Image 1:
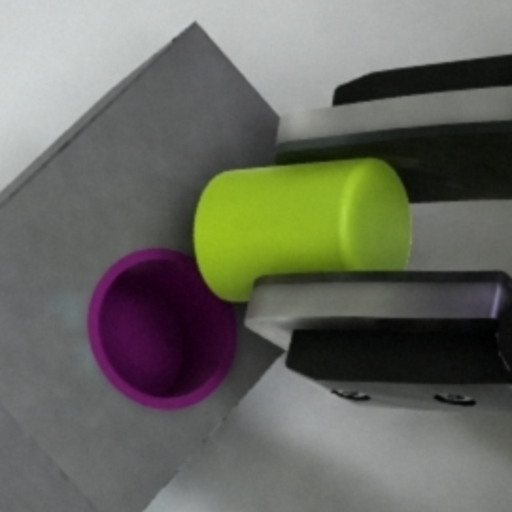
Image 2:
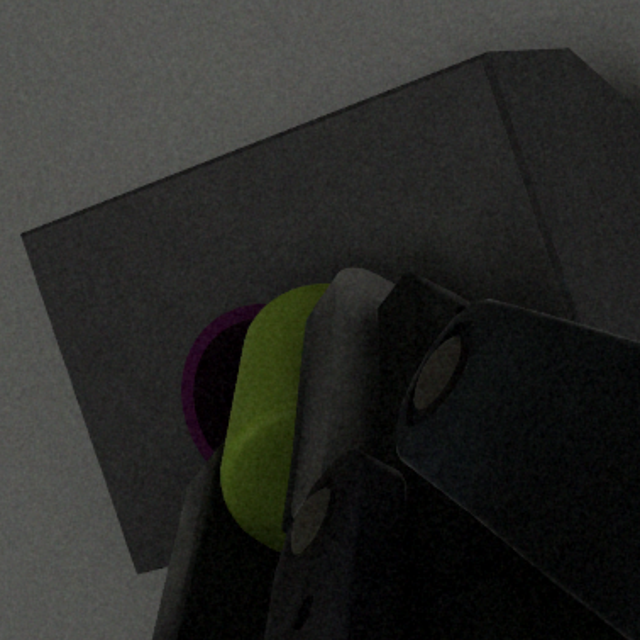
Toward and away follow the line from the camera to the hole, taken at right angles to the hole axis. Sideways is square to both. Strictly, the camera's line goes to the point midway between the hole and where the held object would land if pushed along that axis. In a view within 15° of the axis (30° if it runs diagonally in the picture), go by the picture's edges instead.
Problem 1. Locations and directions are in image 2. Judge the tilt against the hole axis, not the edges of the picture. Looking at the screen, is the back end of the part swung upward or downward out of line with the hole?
downward
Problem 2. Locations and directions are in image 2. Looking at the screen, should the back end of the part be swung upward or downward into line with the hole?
upward
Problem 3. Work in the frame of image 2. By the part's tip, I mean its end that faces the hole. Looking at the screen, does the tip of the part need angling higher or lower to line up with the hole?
Lower
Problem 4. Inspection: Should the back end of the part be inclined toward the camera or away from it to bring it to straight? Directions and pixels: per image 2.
The back end should be inclined 9° away from the camera.
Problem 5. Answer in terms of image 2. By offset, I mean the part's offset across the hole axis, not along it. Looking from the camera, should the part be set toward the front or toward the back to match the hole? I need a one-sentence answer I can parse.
It should be set toward the back.
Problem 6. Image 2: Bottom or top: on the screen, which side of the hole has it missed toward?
top
